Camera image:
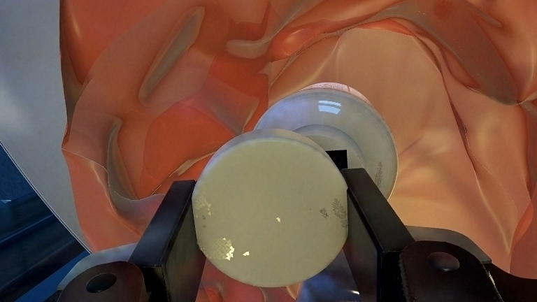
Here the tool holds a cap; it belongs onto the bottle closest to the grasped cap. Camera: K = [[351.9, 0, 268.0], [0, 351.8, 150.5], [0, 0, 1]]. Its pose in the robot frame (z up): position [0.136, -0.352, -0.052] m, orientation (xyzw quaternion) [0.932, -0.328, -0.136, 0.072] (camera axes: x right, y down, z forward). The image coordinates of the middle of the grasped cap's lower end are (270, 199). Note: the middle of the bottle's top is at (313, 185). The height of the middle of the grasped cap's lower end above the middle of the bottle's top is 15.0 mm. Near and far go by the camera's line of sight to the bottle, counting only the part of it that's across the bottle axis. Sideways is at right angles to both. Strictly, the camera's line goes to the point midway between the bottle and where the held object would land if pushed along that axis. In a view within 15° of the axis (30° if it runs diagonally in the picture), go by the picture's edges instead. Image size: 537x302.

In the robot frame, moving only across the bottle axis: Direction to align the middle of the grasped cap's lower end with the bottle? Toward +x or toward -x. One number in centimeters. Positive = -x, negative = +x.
-0.79
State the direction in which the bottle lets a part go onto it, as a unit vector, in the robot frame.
[0.00, 0.00, -1.00]
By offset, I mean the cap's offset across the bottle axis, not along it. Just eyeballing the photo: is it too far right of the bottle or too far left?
It's too far left.
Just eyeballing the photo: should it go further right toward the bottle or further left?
It should go further right.
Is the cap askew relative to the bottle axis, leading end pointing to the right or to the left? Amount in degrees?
Left, 11°
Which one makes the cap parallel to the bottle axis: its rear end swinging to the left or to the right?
Left
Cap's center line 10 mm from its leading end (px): (271, 214)
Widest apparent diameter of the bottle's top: 103 px
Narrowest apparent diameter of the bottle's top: 95 px
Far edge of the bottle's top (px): (295, 227)
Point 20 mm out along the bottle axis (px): (307, 210)
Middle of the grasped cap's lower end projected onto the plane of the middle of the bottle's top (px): (280, 182)
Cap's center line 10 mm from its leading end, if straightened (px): (262, 214)
